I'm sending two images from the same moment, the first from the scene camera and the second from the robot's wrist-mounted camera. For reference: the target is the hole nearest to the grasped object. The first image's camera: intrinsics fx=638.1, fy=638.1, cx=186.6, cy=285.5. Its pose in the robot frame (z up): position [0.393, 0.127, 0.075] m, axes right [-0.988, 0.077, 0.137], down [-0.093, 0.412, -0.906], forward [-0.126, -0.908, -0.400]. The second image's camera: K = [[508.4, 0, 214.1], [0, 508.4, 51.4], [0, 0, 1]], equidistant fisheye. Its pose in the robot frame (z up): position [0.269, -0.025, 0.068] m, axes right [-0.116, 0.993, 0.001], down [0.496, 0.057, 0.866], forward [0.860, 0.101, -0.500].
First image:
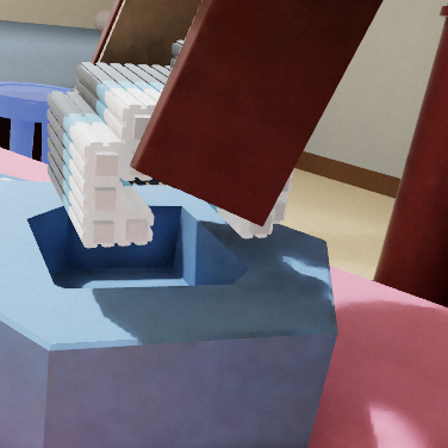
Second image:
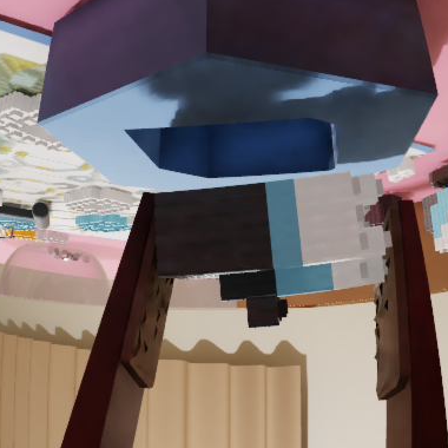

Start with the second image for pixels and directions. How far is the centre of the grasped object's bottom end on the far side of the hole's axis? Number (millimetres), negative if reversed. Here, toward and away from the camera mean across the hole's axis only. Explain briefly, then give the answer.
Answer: The second image: leading end at (274, 197), hole at (242, 153)
The first image: leading end at (158, 196), hole at (131, 239)
Let g be the gap along the axis, d the offset away from the second image's camera, and s the offset to the right in the second image
s ≈ 7.3 mm
In the second image it looks 10.5 mm out along the axis: 0.95 g + 0.32 d - 0.01 s = 10.5
In the first image it looks 4.4 mm across the axis (right is positive): -0.97 d + 0.24 s = 4.4
Solving: g = 12.0 mm, d = -2.7 mm
Answer: -2.7
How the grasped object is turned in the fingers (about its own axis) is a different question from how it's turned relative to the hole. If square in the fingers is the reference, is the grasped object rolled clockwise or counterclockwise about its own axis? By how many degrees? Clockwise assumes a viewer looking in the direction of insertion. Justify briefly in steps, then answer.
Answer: Across its leading end, its midline runs from (176, 206) to (372, 183)
Square in the fingers, that would run from (176, 206) to (372, 184)
So it's rolled about 1° counterclockwise
Answer: 1° counterclockwise
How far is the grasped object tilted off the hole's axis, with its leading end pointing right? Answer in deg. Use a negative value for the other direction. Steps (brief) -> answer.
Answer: Leading end at (274, 197)
20 mm back along its center line: (282, 281)
If it were straight, that would be at (277, 281)
The difference has a component of 5.5 px right
At about 4.44 px/mm, that's 5.5 / 4.44 = 1.2 mm
Its back end leans asin(1.2 / 20) = 3° that way, so its leading end points left
Answer: -3
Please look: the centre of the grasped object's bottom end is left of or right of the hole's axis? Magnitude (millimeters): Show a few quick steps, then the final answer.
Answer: Leading end at (274, 197), hole at (242, 153)
Gap along the axis ≈ 12.1 mm
Pushed straight in, it lands at (272, 149)
Its miss has a component of 29.6 px right
Scale that way ≈ 4.08 px/mm
Offset = 29.6 / 4.08 = 7.3 mm
Answer: 7.3 mm right
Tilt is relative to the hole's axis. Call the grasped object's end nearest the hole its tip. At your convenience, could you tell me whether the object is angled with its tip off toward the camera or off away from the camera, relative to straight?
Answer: Toward
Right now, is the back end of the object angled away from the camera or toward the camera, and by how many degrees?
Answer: Away from the camera, 3 degrees
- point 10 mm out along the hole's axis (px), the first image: (136, 194)
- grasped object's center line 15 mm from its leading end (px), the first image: (164, 121)
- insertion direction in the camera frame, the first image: [-0.14, 0.91, 0.40]
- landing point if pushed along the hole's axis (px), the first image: (151, 252)
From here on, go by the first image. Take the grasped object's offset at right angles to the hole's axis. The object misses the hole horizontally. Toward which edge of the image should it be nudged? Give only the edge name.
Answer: left
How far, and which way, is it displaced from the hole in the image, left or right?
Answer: 4.5 mm right
